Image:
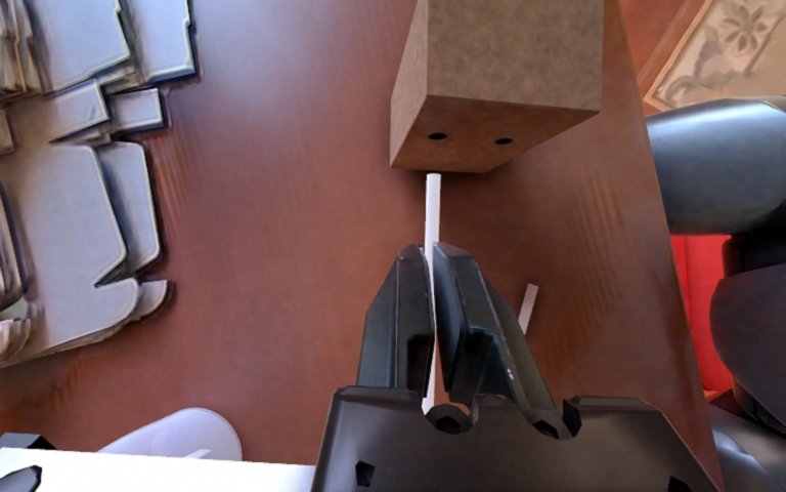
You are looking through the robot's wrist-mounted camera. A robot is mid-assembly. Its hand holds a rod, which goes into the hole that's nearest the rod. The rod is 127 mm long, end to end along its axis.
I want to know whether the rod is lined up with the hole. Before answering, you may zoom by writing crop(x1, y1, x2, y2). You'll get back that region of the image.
crop(380, 110, 520, 250)
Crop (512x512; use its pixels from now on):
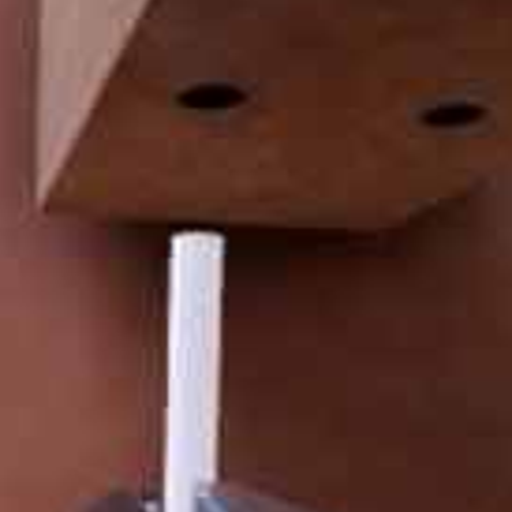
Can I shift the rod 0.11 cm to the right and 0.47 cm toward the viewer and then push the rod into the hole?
No. Tilt the rod's rear end 4° toward the viewer, pivoting on its leading end. Then make that move, and slide it straight in.
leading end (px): (197, 237)
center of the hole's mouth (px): (211, 98)
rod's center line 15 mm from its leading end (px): (193, 383)
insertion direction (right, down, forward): [0.02, -1.00, -0.02]
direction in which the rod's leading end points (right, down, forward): [0.01, -1.00, -0.09]
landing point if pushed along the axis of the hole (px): (199, 115)
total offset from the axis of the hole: 0.49 cm
